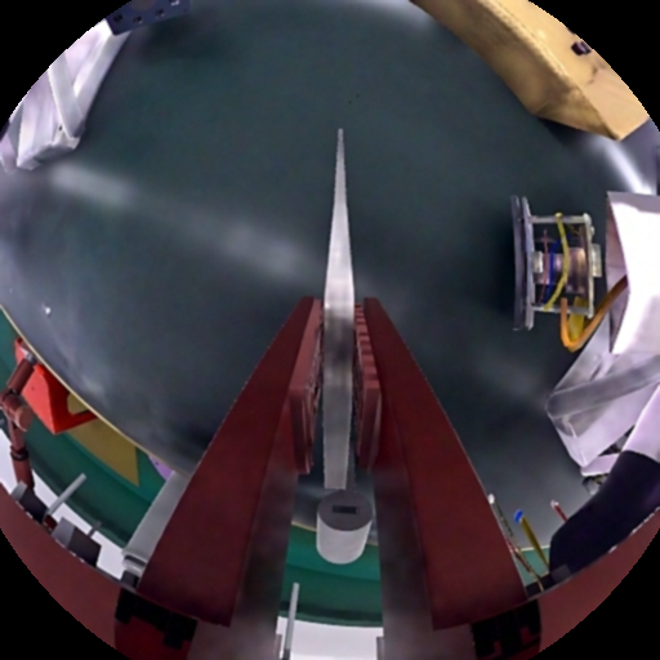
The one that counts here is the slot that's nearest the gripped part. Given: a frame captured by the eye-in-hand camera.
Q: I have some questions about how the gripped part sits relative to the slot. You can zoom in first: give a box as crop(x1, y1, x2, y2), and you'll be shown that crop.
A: crop(280, 410, 410, 540)
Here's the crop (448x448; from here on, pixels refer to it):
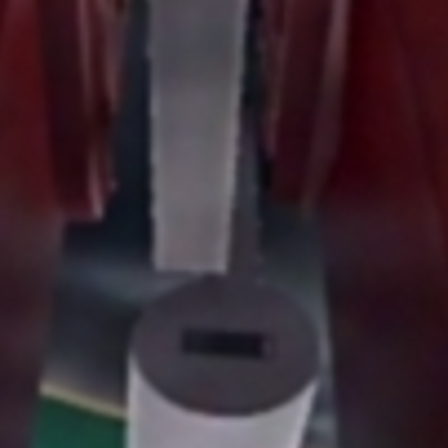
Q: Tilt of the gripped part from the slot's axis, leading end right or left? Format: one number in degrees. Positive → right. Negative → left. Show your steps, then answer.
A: Leading end at (190, 265)
30 mm back along its center line: (198, 75)
If it were straight, that would be at (207, 70)
The difference has a component of 8.5 px left
At about 9.96 px/mm, that's 8.5 / 9.96 = 0.9 mm
Its rear end leans asin(0.9 / 30) = 2° that way, so its leading end points right
=> 2
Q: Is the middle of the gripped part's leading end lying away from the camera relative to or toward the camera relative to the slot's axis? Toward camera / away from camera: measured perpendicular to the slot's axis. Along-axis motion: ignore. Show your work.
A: Leading end at (190, 265), slot at (227, 343)
Gap along the axis ≈ 12.6 mm
Pushed straight in, it lands at (184, 326)
Its miss has a component of 12.8 px away from the camera
Scale that way ≈ 5.88 px/mm
Offset = 12.8 / 5.88 = 2.2 mm
=> Away
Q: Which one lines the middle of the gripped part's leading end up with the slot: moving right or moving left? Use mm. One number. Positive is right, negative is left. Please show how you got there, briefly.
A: Leading end at (190, 265), slot at (227, 343)
Gap along the axis ≈ 12.6 mm
Pushed straight in, it lands at (184, 326)
Its miss has a component of 44.5 px left
Scale that way ≈ 7.97 px/mm
Offset = 44.5 / 7.97 = 5.6 mm
=> 5.6
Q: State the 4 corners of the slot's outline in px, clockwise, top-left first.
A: (187, 329), (268, 334), (268, 357), (184, 352)
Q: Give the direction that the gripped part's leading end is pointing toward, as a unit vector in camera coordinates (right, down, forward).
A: [-0.02, 0.96, 0.28]
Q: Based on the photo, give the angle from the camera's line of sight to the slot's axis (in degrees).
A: 37
